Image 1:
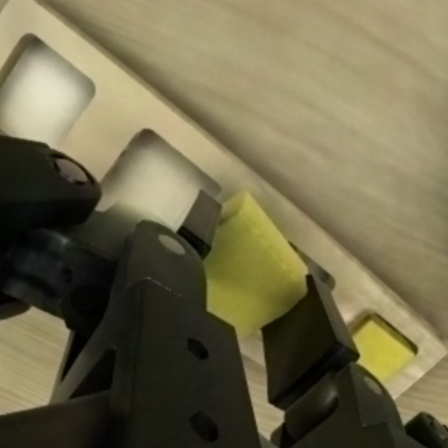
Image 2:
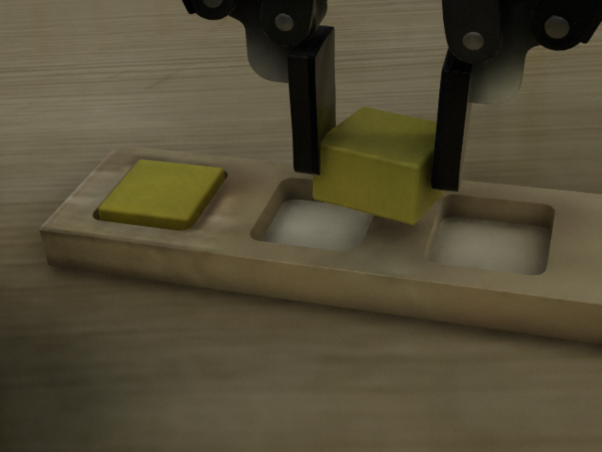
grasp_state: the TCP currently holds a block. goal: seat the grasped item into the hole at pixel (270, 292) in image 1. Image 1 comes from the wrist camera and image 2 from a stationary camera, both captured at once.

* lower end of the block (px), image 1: (236, 256)
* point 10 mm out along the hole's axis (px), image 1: (273, 307)
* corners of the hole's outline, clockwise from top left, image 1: (269, 225), (340, 282), (271, 349), (200, 300)
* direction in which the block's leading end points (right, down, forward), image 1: [0.05, -0.36, 0.93]
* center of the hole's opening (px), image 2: (318, 211)
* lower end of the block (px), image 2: (385, 191)
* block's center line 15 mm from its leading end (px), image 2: (387, 142)
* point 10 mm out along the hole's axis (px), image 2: (316, 183)
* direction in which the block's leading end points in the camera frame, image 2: [-0.01, 0.88, 0.48]
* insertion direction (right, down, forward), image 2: [0.06, 0.83, 0.56]
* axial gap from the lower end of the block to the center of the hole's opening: 14.7 mm
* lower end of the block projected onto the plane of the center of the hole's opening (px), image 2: (385, 234)
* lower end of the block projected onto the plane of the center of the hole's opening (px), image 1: (235, 238)
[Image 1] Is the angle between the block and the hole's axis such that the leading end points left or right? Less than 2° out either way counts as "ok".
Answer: right
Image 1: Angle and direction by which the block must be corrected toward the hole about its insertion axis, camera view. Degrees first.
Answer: 12° counterclockwise
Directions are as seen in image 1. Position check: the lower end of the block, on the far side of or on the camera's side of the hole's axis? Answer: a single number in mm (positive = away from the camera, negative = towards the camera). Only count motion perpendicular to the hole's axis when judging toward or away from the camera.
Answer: -21.5
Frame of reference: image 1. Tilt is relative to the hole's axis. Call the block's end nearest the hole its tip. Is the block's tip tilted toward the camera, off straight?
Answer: Yes.
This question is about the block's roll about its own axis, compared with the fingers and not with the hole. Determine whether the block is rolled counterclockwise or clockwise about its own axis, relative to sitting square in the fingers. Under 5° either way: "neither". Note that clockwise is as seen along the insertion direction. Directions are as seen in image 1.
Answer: clockwise
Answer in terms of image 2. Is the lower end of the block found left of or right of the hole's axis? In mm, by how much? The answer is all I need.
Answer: right, 19.5 mm
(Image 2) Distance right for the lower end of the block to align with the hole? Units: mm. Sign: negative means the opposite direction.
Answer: -19.5
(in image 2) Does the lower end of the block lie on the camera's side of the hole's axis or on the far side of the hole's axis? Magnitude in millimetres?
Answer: camera's side, 13.2 mm
